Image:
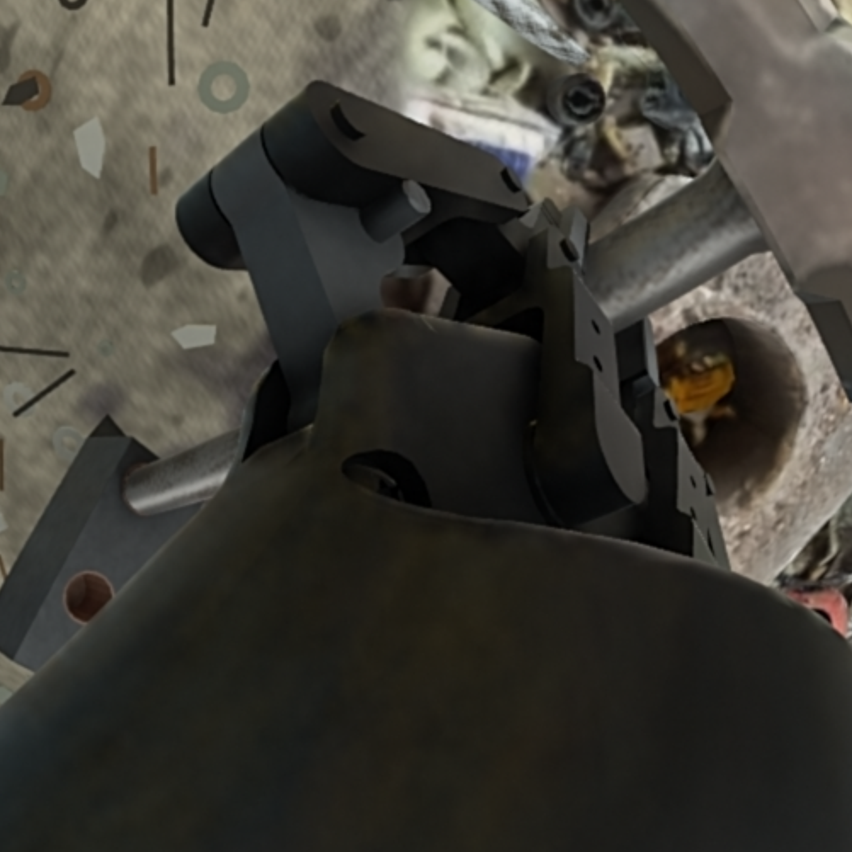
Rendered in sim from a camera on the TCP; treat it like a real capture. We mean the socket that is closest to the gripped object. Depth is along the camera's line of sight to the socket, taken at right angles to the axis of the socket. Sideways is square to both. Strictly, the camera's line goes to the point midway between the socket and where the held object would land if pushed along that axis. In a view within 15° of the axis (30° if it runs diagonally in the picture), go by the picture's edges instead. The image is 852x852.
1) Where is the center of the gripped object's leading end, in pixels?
[144, 491]
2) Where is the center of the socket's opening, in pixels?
[145, 489]
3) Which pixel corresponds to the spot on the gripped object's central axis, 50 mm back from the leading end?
[205, 471]
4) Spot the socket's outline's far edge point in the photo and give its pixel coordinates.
[165, 490]
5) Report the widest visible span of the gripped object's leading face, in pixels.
46 px
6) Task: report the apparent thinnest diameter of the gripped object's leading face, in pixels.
38 px
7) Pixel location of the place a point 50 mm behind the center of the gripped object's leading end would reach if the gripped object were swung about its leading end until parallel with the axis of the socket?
[215, 496]
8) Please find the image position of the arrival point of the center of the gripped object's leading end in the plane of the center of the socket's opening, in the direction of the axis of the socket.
[138, 491]
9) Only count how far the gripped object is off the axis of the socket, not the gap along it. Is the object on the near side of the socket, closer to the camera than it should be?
Yes
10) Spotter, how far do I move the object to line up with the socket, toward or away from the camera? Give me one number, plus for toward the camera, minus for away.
-3.5 mm
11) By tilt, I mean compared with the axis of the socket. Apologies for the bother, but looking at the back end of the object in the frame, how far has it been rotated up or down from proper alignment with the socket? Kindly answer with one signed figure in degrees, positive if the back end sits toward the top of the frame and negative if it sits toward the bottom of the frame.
+11°
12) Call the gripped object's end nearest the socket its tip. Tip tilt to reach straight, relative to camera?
5° toward the camera.
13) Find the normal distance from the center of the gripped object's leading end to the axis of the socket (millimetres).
3.8 mm
